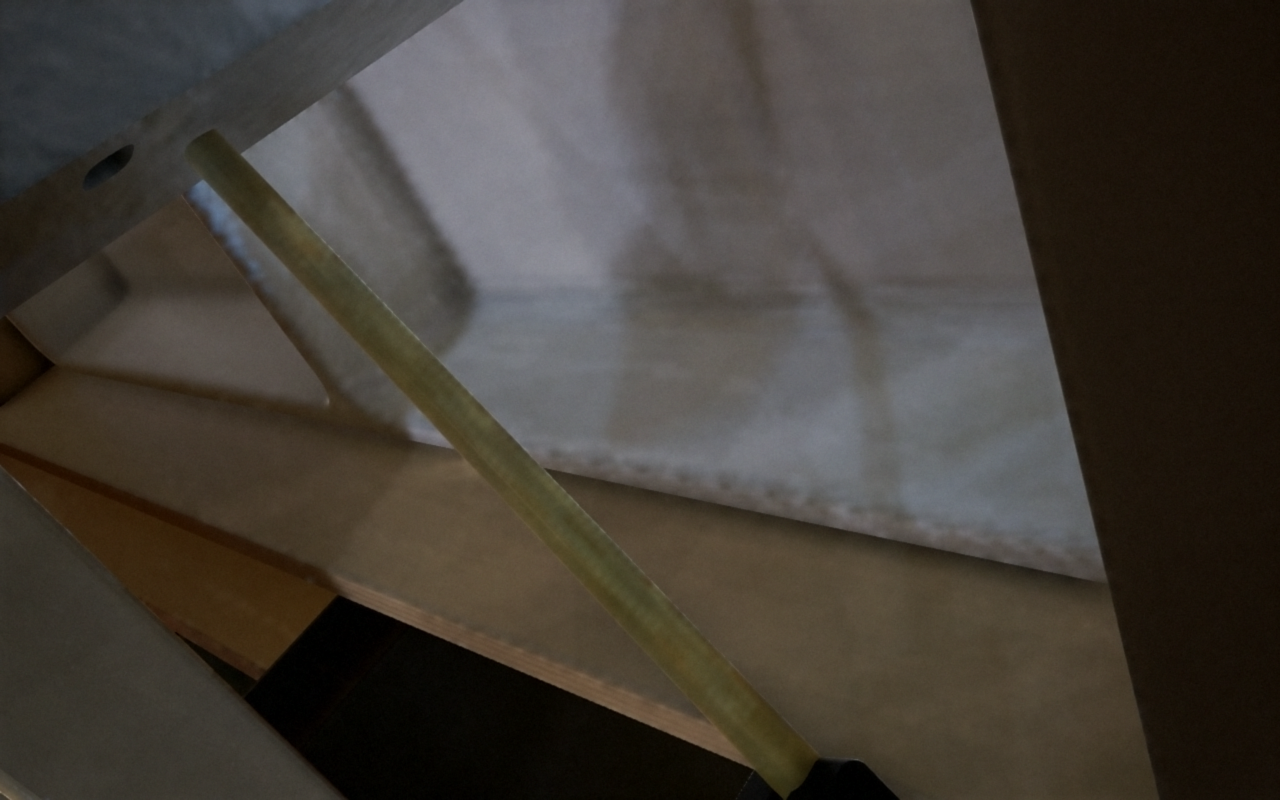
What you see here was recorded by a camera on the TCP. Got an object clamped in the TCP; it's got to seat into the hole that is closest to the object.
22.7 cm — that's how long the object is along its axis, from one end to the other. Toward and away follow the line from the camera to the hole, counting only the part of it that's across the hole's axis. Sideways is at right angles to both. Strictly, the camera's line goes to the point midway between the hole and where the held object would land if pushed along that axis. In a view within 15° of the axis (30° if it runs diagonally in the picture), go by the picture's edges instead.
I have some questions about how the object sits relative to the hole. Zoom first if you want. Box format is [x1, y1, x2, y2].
[10, 0, 460, 450]
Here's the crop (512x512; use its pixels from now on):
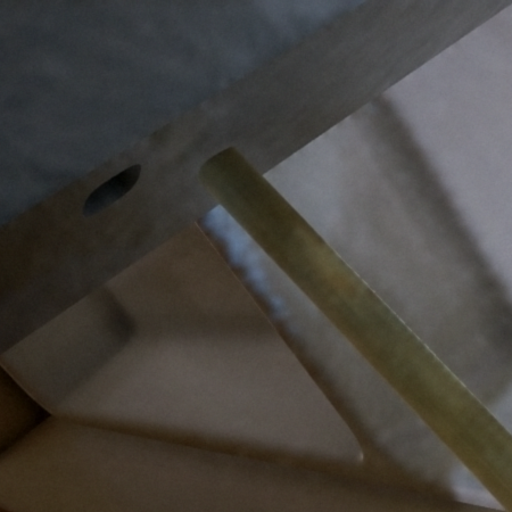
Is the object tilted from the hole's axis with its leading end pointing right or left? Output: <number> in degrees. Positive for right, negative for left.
1
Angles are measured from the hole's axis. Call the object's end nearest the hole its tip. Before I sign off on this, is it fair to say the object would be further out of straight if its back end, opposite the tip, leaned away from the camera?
No
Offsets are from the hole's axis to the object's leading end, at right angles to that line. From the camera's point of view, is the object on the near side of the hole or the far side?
The far side.
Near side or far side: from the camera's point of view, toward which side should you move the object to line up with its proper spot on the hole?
Near side
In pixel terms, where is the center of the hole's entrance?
[112, 190]
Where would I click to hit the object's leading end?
[216, 163]
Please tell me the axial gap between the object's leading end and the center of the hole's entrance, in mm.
1.7
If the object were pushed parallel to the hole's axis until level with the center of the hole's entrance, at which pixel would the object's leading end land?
[202, 149]
